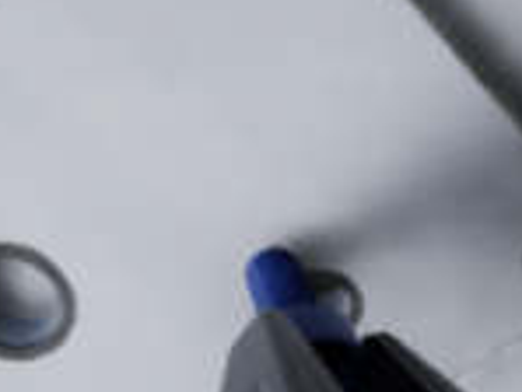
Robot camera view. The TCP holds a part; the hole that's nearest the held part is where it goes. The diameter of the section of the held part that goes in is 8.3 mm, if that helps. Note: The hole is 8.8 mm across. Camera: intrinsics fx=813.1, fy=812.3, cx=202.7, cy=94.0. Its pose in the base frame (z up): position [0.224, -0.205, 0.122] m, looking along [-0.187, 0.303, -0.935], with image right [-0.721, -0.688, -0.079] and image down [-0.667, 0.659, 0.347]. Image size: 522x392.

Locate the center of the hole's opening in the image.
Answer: (321, 306)

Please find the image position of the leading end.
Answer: (271, 270)

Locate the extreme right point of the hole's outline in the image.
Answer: (351, 305)

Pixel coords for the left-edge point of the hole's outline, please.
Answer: (292, 307)

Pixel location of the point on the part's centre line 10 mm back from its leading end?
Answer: (286, 305)

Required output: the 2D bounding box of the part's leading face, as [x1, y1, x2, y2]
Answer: [244, 245, 299, 295]

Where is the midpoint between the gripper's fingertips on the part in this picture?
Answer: (305, 337)

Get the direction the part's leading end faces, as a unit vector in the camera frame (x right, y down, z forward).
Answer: [-0.12, -0.27, 0.96]

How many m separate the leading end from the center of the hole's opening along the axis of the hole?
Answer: 0.002 m

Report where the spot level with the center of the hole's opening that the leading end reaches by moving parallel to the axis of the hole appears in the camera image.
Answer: (271, 264)

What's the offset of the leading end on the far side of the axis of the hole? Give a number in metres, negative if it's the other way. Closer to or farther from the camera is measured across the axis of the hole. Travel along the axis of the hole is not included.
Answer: -0.008

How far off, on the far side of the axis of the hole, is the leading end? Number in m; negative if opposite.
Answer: -0.008

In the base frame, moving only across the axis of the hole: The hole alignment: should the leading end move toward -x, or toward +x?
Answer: -x

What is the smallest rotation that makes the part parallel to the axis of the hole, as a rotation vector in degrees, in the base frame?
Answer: [-11, 5, 0]

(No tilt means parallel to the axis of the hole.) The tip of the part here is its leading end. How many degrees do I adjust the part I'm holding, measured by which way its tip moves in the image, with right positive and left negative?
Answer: 12°

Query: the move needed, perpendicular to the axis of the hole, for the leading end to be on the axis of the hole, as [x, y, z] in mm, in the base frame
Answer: [-10.5, -0.2, 0.0]

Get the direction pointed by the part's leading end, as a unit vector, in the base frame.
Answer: [0.09, 0.19, -0.98]
